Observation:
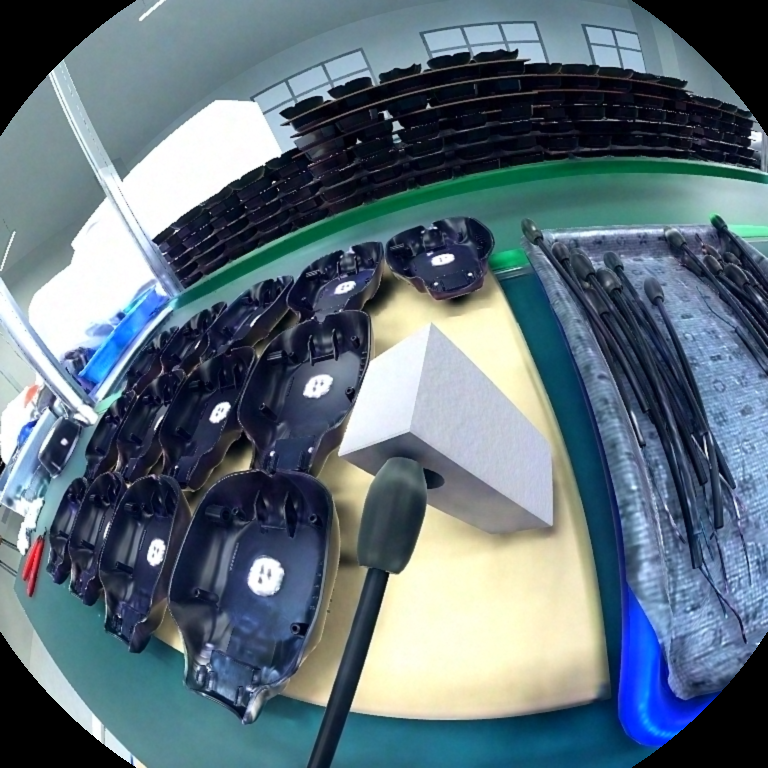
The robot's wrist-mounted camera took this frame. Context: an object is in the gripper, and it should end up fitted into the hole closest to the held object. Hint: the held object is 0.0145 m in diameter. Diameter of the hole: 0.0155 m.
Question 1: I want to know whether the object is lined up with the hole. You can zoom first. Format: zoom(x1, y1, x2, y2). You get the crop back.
zoom(250, 380, 600, 730)
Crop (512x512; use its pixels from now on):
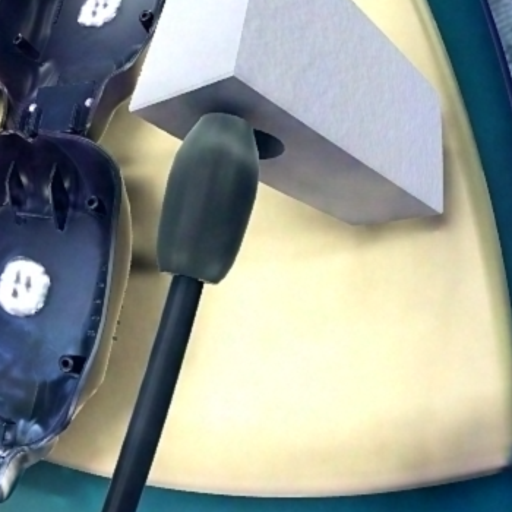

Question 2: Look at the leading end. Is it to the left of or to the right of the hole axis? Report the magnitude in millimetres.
left, 4.0 mm

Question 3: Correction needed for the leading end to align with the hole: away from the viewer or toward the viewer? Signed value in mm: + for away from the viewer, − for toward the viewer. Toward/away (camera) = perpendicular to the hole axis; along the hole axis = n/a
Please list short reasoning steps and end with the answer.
Leading end at x=226, y=125, hole at x=245, y=144
Gap along the axis ≈ 1.7 mm
Pushed straight in, it lands at x=228, y=116
Its miss has a component of 24.1 px toward the viewer
Scale that way ≈ 2.2 px/mm
Offset = 24.1 / 2.2 = 11.0 mm
So: 11.0

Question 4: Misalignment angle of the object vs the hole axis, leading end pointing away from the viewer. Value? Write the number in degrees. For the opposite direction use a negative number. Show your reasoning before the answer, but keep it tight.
If it were straight, the object would be seen about 65° from end-on
It's seen about 67° from end-on
Its back end leans 67 - 65 = 2° away from the viewer, so its leading end points toward the viewer
So: -2
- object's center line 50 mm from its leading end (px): x=153, y=415
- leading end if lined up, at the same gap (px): x=243, y=152
